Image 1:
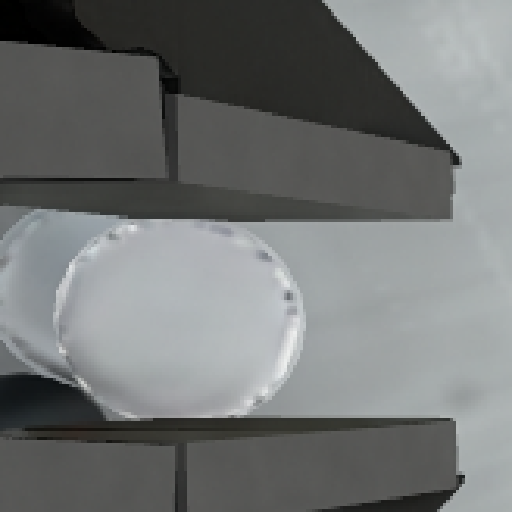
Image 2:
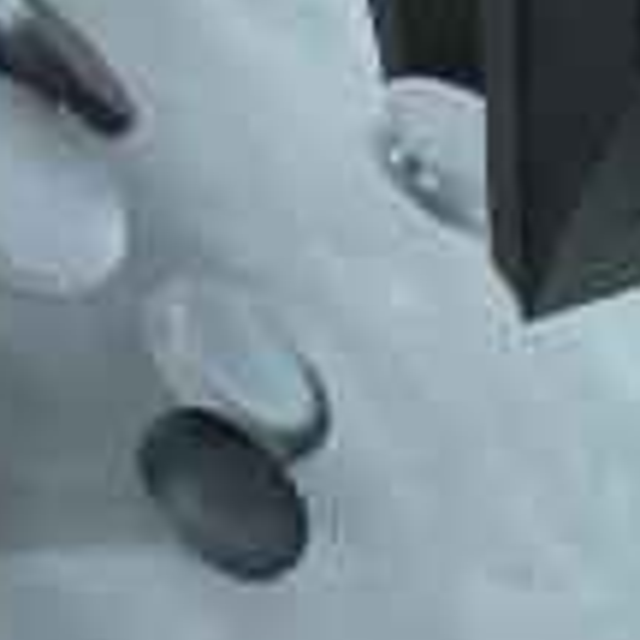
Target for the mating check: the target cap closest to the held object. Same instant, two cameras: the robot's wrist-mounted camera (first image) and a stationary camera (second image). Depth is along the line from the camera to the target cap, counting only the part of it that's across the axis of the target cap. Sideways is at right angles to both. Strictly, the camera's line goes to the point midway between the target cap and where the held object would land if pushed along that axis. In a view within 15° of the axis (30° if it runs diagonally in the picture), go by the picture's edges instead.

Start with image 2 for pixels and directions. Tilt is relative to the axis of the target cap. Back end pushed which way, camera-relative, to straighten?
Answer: Away from the camera.
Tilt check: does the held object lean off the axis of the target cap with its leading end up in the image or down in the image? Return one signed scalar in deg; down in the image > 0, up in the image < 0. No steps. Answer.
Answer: 15
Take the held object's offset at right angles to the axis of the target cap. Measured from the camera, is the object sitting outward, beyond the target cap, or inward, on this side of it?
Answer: Outward
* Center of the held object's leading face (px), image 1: (184, 320)
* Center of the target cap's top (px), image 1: (104, 294)
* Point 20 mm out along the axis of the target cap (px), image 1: (156, 314)
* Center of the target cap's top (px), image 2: (253, 358)
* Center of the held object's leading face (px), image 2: (469, 175)
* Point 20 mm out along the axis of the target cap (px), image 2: (412, 216)
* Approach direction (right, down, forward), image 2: [-0.76, 0.55, 0.34]
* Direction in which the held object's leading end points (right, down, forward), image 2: [-0.54, 0.65, 0.54]
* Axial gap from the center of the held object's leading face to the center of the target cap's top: 25.9 mm
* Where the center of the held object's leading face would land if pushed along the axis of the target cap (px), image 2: (260, 360)
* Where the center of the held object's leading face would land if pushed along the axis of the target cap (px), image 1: (114, 293)
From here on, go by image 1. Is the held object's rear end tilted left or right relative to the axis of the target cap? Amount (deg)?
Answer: Left, 17°
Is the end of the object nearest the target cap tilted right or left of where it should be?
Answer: right
